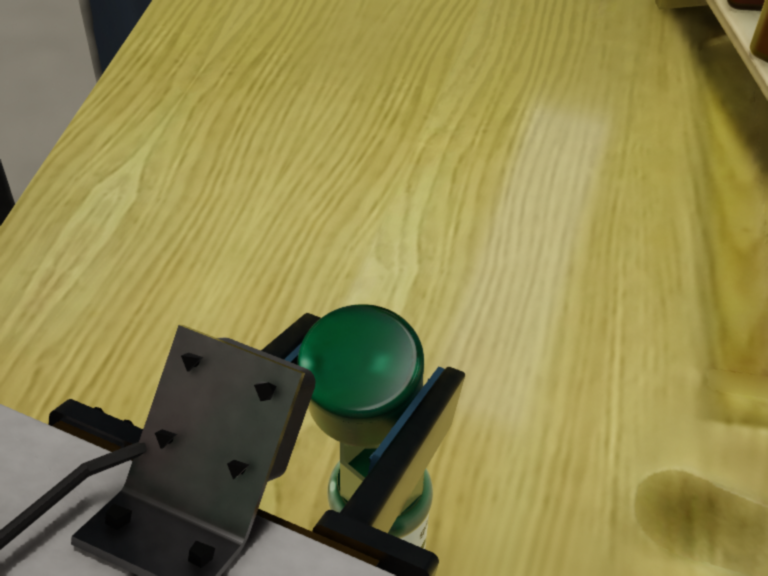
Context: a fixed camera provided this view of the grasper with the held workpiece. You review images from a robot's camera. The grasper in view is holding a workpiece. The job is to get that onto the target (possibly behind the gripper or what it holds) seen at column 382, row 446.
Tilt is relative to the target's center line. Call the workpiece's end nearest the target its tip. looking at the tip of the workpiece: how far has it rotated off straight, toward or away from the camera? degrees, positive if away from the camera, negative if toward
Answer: +11°

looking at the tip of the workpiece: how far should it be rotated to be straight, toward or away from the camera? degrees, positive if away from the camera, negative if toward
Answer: -11°

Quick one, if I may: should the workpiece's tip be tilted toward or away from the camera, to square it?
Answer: Toward

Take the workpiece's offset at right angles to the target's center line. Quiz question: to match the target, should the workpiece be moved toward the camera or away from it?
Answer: Away from it

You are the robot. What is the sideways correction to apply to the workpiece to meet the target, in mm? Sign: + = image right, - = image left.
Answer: +6 mm

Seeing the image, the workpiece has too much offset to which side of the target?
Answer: The left

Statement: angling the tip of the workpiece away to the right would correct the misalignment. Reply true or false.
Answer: false
